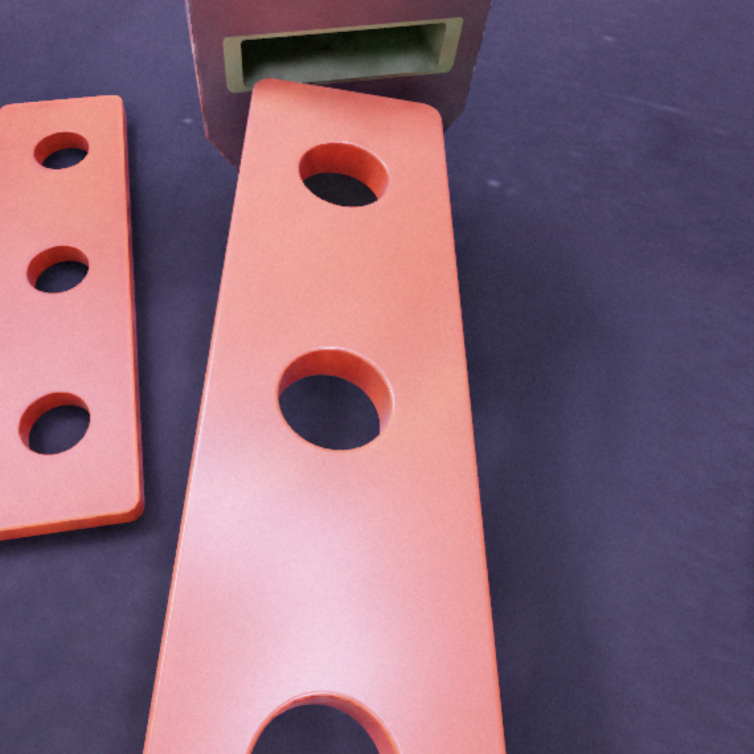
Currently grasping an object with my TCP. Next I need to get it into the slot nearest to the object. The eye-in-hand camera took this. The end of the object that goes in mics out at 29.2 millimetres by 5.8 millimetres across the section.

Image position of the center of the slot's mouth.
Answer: (343, 55)

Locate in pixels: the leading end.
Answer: (345, 105)

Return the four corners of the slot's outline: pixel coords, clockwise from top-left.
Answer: (240, 40), (447, 22), (437, 69), (243, 88)

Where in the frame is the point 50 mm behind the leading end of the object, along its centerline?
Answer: (336, 376)

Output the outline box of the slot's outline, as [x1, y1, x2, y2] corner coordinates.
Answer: [240, 22, 447, 88]

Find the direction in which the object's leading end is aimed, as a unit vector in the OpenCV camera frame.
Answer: [0.05, -0.84, 0.54]

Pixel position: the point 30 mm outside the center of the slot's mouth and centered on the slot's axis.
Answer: (391, 194)

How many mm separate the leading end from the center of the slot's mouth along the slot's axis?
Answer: 5.6 mm

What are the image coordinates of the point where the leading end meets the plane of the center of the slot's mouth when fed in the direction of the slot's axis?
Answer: (338, 82)

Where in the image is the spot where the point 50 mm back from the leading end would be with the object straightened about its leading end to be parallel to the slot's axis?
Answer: (434, 378)

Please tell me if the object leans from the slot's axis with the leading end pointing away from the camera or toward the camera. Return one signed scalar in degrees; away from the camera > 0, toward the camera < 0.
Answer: 6

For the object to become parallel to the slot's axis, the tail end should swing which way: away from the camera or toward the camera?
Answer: away

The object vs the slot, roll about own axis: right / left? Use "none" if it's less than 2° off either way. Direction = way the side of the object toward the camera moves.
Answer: right

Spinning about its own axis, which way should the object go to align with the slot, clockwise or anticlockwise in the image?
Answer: It should go anticlockwise.

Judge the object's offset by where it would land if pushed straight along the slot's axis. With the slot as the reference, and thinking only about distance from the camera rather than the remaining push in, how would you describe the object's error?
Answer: Further from the camera than the target

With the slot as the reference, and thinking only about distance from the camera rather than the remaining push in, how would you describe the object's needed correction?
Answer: Closer to the camera

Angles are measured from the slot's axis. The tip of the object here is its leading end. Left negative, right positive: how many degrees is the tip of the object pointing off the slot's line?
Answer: 12°

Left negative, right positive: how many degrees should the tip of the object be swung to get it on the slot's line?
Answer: -12°
